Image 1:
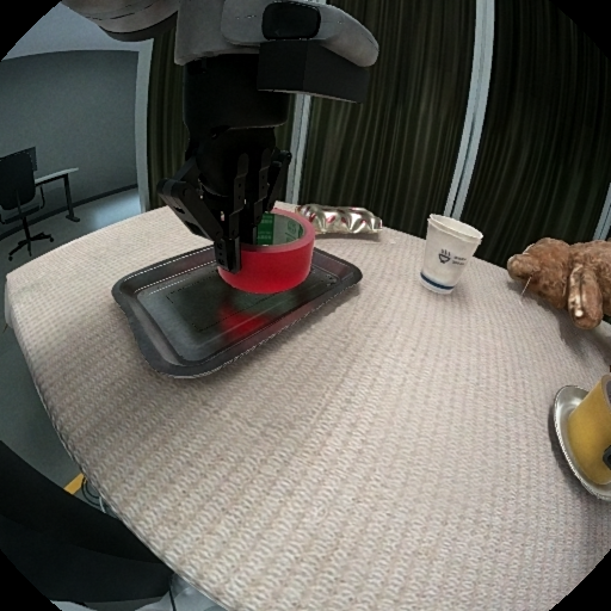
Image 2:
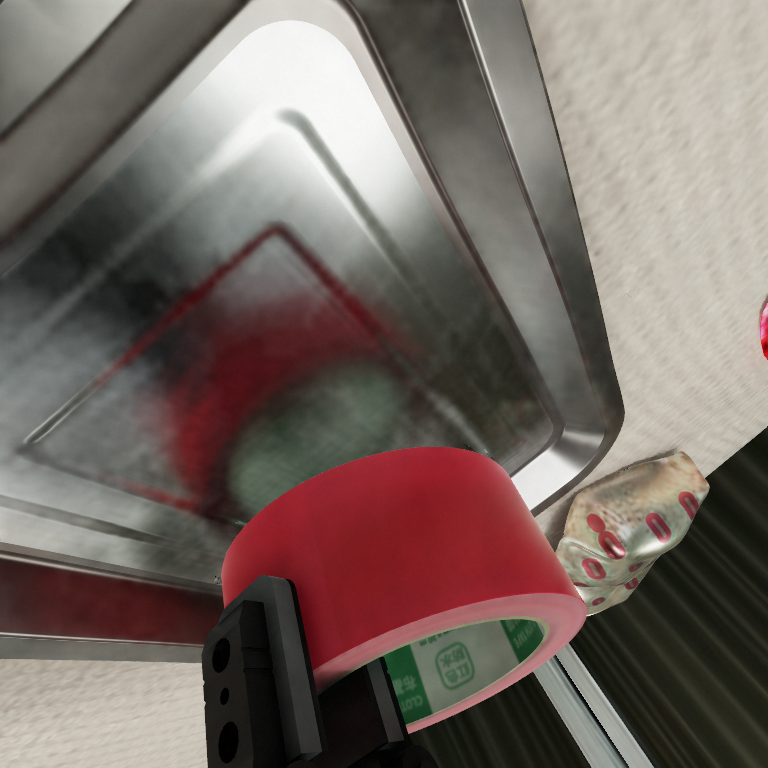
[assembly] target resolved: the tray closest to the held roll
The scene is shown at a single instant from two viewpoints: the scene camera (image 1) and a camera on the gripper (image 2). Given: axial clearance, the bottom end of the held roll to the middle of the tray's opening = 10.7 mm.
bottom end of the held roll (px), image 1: (264, 262)
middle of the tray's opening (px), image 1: (239, 275)
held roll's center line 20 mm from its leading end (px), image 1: (264, 247)
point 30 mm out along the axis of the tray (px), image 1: (239, 249)
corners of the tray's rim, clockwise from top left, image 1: (116, 283), (268, 232), (361, 272), (180, 376)
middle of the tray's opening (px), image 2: (346, 483)
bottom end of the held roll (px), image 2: (378, 547)
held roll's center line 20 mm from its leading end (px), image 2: (396, 604)
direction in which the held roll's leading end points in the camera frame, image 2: [-0.30, -0.66, 0.69]
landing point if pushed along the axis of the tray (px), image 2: (364, 522)
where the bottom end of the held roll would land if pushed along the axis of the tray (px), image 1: (263, 271)

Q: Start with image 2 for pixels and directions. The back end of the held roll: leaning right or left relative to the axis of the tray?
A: left

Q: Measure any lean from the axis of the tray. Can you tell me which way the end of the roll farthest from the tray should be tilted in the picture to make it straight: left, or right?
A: Right

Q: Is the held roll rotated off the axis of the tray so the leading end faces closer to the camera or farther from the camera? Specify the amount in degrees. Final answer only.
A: 3.6 degrees farther

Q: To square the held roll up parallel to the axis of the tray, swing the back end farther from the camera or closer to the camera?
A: farther

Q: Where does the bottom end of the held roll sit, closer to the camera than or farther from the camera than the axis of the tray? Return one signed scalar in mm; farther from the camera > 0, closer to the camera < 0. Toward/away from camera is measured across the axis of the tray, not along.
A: +28.2

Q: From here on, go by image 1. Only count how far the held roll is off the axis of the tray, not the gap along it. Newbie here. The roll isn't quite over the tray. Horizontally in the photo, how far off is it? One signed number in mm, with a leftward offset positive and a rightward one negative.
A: -26.6 mm

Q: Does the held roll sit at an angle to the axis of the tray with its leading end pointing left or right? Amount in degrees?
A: 0.4 degrees right

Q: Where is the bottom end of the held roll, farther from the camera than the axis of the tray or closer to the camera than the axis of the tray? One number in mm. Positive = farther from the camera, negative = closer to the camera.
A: +9.3

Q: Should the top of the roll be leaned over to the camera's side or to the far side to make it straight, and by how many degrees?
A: To the far side, 9.2 degrees.

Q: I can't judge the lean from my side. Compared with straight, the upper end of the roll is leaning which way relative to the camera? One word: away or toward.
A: toward
